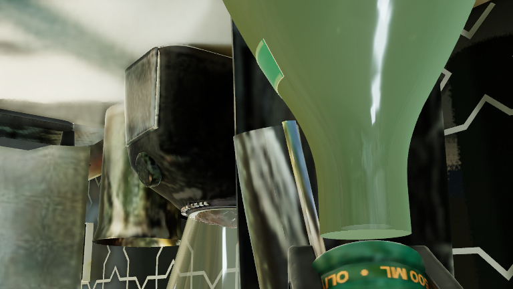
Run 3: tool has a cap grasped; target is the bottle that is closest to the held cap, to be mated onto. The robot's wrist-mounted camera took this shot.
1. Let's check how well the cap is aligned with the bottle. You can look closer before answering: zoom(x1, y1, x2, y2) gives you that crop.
zoom(250, 99, 440, 289)
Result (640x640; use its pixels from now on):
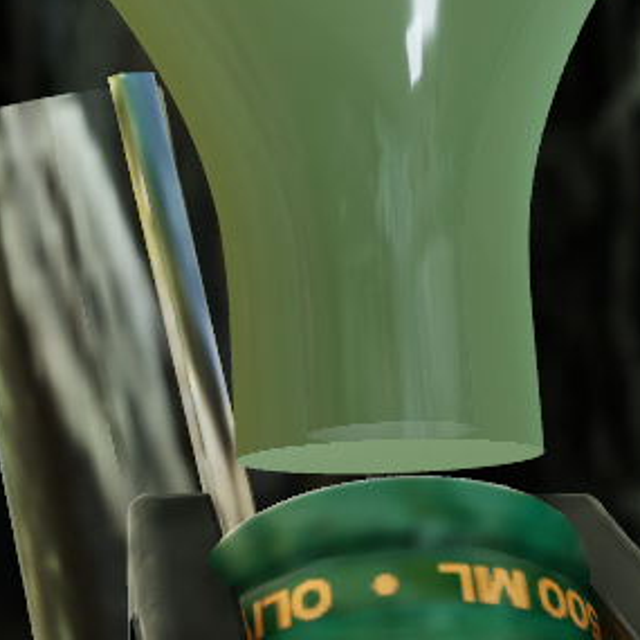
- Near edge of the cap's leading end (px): x=376, y=469
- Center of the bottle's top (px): x=387, y=457
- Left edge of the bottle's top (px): x=234, y=462
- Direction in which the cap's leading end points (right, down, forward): [-0.01, -0.79, 0.62]
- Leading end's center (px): x=388, y=559
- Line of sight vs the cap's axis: 65°
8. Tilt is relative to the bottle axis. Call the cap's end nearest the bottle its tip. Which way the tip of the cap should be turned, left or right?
It should be turned to the right.
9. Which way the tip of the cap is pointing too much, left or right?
It points too much to the left.
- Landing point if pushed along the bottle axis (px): x=382, y=458
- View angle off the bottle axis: 84°
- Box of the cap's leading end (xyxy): [200, 467, 581, 636]
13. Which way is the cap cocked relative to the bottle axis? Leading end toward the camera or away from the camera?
Away
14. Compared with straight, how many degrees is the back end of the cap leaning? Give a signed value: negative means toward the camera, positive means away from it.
-22°
